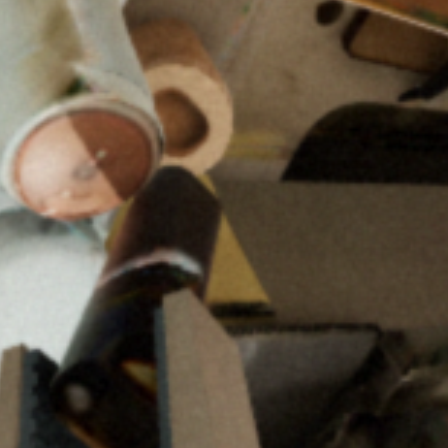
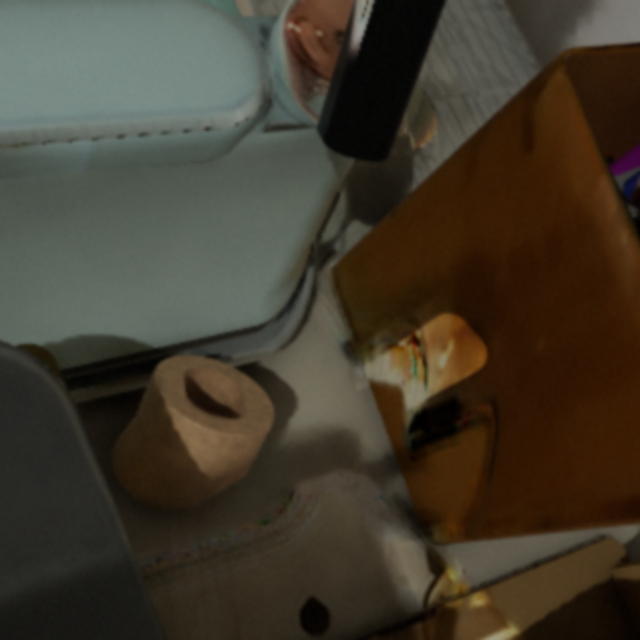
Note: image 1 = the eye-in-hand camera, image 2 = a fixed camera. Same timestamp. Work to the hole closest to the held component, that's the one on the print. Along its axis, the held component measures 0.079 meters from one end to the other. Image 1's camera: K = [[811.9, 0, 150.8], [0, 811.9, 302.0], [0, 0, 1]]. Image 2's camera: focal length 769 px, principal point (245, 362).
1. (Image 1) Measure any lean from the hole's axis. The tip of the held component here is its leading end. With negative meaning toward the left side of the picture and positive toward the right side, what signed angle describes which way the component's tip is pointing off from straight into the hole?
+4°

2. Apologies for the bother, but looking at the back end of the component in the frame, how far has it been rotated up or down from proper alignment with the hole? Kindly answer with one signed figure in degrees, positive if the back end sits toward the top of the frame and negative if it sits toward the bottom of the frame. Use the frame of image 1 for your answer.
-8°

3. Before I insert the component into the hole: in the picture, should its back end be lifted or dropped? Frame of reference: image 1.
Lifted
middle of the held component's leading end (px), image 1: (179, 203)
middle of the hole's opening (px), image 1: (174, 123)
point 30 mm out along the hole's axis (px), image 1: (167, 145)
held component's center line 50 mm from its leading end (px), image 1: (143, 318)
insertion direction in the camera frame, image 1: [0.09, -0.41, 0.91]
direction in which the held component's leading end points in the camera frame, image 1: [0.17, -0.53, 0.83]
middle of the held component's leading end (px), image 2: (351, 145)
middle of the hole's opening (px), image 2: (215, 392)
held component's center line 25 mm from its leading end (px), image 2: (387, 36)
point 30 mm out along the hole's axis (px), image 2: (254, 306)
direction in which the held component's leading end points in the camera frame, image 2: [-0.24, 0.80, 0.54]
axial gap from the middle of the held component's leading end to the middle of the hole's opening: 80.2 mm
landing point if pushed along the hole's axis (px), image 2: (229, 407)
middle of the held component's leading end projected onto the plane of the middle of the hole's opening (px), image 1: (194, 128)
